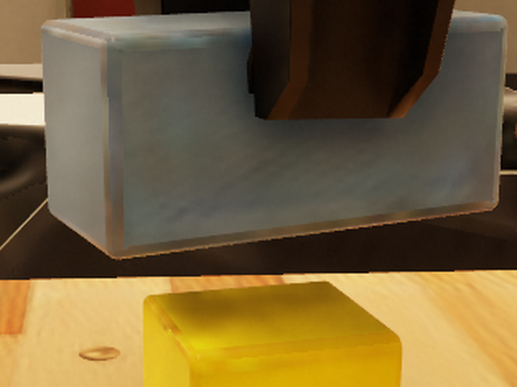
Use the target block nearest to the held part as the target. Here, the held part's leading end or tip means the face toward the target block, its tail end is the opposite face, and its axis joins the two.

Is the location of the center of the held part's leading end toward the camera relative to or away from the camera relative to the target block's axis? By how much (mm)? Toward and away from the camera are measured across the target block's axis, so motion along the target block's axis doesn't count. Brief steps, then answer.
Leading end at x=274, y=213, target block at x=266, y=312
Gap along the axis ≈ 12.6 mm
Pushed straight on, it lands at x=272, y=294
Its miss has a component of 17.9 px away from the camera
Scale that way ≈ 2.1 px/mm
Offset = 17.9 / 2.1 = 8.5 mm
So: away, 8.5 mm
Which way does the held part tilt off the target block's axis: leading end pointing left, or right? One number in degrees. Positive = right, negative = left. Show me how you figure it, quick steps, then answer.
Leading end at x=274, y=213
10 mm back along its center line: x=274, y=146
If it were straight, that would be at x=275, y=146
The difference has a component of 1.7 px left
At about 6.89 px/mm, that's 1.7 / 6.89 = 0.2 mm
Its tail end leans asin(0.2 / 10) = 1° that way, so its leading end points right
So: 1
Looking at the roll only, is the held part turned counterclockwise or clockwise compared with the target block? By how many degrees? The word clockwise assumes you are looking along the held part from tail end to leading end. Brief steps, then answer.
Across its leading end, its midline runs from x=76, y=237 to x=446, y=192
Matched to the target block, that would run from x=69, y=230 to x=460, y=198
So it's rolled about 8° counterclockwise
So: counterclockwise, 8°
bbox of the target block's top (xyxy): [139, 276, 407, 357]
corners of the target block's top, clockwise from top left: x=139, y=291, x=329, y=276, x=407, y=336, x=189, y=357
